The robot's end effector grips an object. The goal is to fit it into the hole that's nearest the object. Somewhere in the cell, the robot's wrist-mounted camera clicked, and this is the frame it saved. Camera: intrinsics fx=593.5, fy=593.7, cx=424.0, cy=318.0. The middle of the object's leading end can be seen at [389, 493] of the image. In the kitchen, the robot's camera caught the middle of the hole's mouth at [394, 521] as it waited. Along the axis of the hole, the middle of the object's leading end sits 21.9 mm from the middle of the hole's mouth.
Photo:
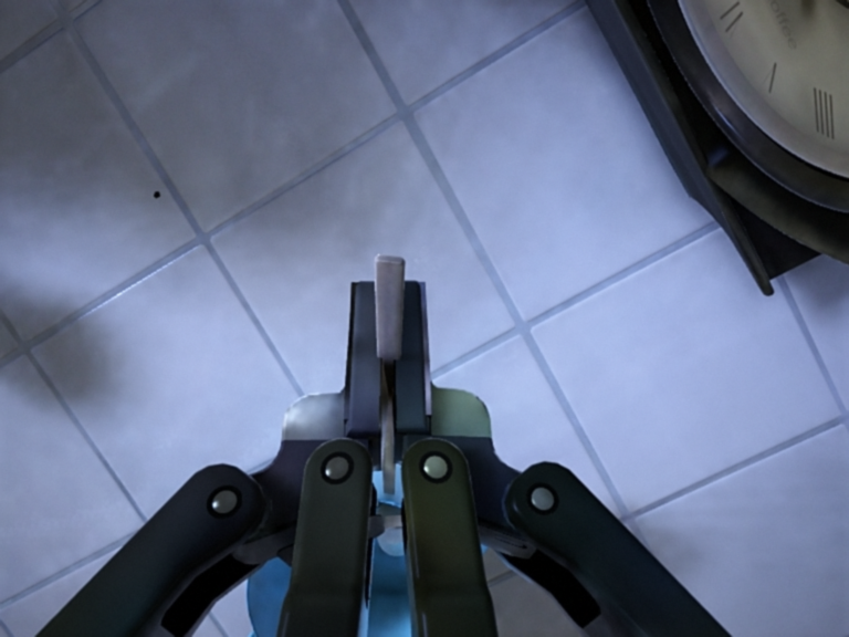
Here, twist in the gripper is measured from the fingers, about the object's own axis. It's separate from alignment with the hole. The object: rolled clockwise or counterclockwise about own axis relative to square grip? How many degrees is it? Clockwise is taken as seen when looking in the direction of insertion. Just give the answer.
clockwise, 8°
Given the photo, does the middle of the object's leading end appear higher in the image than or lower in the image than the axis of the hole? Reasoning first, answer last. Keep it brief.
Leading end at [389, 493], hole at [394, 521]
Gap along the axis ≈ 21.9 mm
Pushed straight in, it lands at [392, 507]
Its miss has a component of 14.5 px up in the image
Scale that way ≈ 2.33 px/mm
Offset = 14.5 / 2.33 = 6.2 mm
Final answer: higher
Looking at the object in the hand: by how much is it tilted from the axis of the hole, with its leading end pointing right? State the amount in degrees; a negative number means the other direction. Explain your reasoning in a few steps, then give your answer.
Leading end at [389, 493]
50 mm back along its center line: [389, 463]
If it were straight, that would be at [378, 450]
The difference has a component of 10.9 px right
At about 2.96 px/mm, that's 10.9 / 2.96 = 3.7 mm
Its rear end leans asin(3.7 / 50) = 4° that way, so its leading end points left
Final answer: -4
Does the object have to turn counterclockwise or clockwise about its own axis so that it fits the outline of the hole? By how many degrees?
counterclockwise, 9°
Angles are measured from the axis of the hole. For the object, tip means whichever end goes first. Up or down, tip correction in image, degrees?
Down 5°
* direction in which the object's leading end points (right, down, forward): [-0.05, 0.46, 0.89]
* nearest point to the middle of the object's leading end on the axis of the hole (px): [390, 508]
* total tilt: 6°
